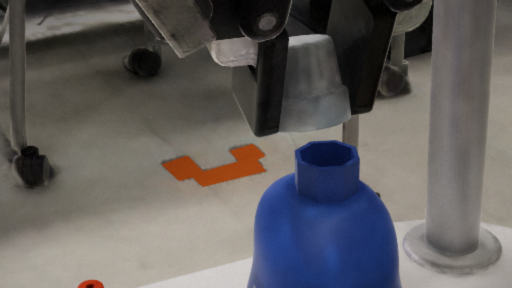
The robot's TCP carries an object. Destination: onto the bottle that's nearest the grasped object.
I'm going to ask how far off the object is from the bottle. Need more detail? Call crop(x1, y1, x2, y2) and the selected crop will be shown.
crop(180, 0, 420, 240)
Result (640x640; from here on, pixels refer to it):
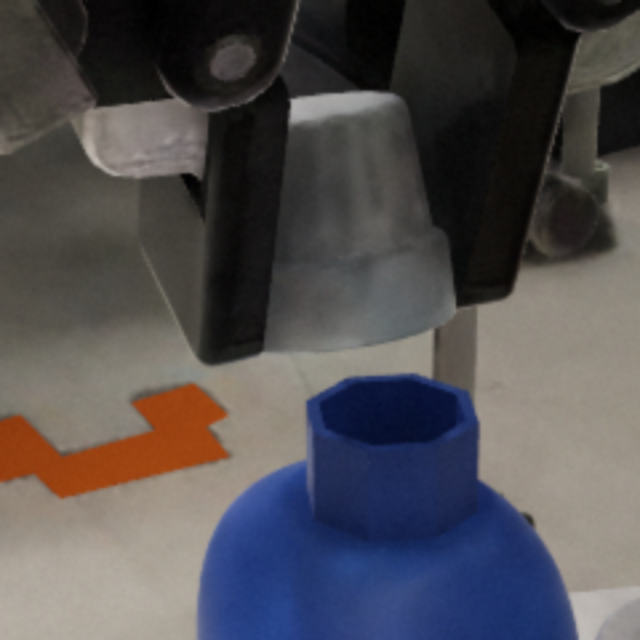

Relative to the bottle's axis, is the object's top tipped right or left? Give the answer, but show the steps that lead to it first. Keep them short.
Lower end at [340, 326]
20 mm back along its center line: [316, 140]
If it were straight, that would be at [340, 149]
The difference has a component of 25.3 px left
At about 9.72 px/mm, that's 25.3 / 9.72 = 2.6 mm
Its top leans asin(2.6 / 20) = 7° that way, so its lower end points right
Answer: Left

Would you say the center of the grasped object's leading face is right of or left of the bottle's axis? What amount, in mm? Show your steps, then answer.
Lower end at [340, 326], bottle at [392, 411]
Gap along the axis ≈ 13.9 mm
Pushed straight on, it lands at [340, 442]
Its miss has a component of 51.5 px left
Scale that way ≈ 9.18 px/mm
Offset = 51.5 / 9.18 = 5.6 mm
Answer: Left, 5.6 mm

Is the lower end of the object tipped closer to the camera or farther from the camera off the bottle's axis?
Closer

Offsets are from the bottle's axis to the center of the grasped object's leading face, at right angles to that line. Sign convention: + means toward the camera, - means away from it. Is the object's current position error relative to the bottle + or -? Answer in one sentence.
The error is +.

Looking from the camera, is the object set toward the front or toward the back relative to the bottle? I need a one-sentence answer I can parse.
It is set toward the front.

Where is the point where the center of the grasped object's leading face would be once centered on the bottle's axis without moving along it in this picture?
[393, 296]
